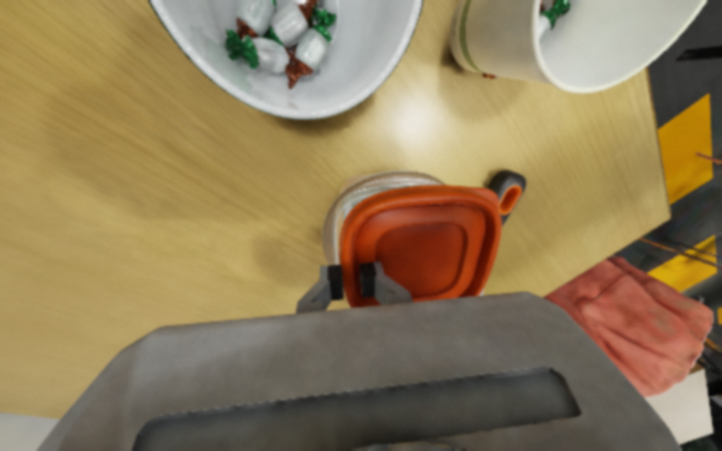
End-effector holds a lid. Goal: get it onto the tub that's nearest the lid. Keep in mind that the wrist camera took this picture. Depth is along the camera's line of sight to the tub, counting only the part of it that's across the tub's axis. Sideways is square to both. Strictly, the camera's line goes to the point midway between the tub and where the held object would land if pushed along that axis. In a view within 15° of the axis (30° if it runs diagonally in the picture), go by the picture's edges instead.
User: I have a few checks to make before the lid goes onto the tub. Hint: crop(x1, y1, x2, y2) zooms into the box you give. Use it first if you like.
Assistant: crop(260, 100, 520, 360)
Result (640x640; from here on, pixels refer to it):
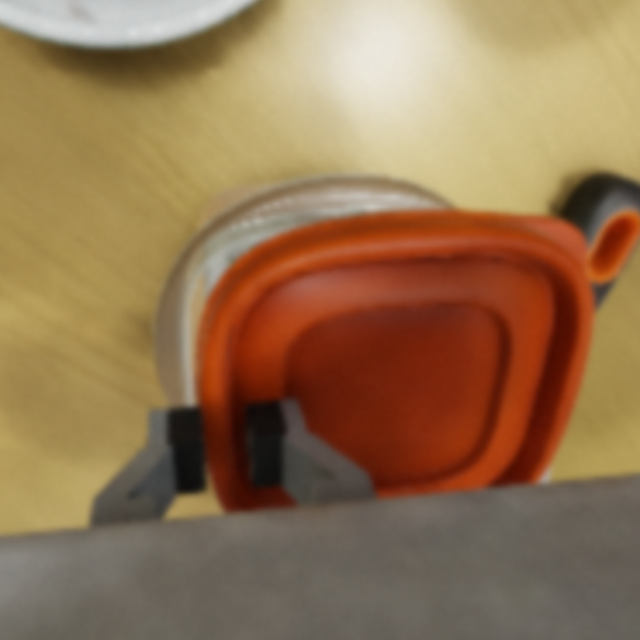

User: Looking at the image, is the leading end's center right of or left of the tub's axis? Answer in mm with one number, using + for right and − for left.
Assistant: 12.4
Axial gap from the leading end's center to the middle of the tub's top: 25.6 mm

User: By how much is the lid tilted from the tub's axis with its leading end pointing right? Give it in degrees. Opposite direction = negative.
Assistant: 0

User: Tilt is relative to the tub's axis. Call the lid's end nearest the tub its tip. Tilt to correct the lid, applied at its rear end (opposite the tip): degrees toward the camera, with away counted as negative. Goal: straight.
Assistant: -4°

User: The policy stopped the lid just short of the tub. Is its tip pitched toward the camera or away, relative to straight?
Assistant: Its tip is pitched away from the camera.
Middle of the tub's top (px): (336, 363)
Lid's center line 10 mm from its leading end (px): (401, 405)
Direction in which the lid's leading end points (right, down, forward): [-0.11, -0.48, 0.87]
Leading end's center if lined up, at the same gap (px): (359, 413)
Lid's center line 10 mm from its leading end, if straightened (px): (402, 406)
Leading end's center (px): (390, 385)
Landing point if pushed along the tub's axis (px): (364, 337)
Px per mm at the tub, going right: 2.9

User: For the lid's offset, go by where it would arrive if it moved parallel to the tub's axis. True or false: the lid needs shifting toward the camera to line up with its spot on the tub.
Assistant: False

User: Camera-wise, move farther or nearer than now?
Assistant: Farther
